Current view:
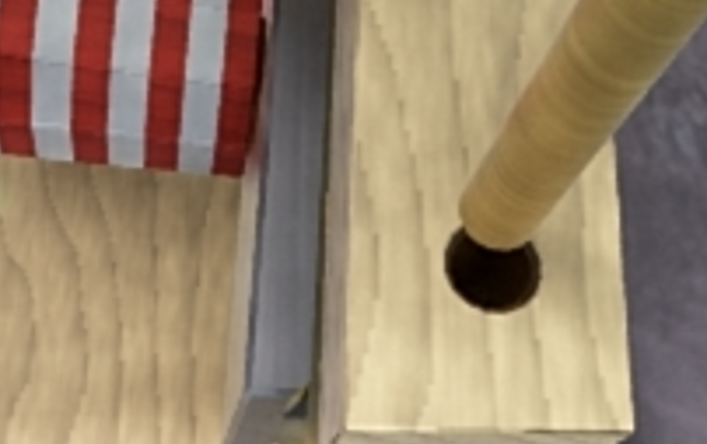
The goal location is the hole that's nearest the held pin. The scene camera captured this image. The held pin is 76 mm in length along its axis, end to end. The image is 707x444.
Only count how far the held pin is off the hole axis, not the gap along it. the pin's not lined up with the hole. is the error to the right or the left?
to the left
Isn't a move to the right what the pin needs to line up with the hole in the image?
Yes
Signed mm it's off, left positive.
1.2 mm
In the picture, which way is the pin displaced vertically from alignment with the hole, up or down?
Up
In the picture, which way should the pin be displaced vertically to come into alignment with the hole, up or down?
Down
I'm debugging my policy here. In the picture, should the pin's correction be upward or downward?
Downward
